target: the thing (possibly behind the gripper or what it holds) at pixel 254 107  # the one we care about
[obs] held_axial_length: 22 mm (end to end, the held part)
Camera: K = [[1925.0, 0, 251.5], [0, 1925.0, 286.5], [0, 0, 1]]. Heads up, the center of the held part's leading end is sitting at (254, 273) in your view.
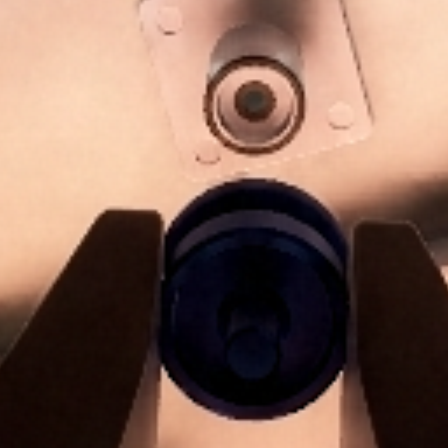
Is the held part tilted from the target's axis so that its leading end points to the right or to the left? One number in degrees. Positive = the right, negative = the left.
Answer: 0.0

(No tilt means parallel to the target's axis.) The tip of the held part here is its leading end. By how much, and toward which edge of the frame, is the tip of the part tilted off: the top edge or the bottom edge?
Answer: 4.3° toward the bottom edge

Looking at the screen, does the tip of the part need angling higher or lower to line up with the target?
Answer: Higher

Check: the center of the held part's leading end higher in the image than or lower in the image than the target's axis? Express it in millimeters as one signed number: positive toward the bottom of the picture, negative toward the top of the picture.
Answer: +7.8

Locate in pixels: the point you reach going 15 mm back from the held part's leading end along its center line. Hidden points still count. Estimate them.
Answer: (253, 327)

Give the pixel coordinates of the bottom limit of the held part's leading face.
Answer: (254, 368)

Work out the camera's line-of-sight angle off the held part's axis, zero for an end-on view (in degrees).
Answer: 13.5

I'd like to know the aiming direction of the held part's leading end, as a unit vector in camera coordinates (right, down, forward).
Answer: [0.01, -0.24, 0.97]

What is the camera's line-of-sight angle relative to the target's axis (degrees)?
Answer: 12.9

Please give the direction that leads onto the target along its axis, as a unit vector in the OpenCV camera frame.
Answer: [0.01, -0.31, 0.95]

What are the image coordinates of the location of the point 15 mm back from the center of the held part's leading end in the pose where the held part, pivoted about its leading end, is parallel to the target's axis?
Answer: (253, 344)

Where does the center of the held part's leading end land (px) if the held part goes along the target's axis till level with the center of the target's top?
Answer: (256, 200)
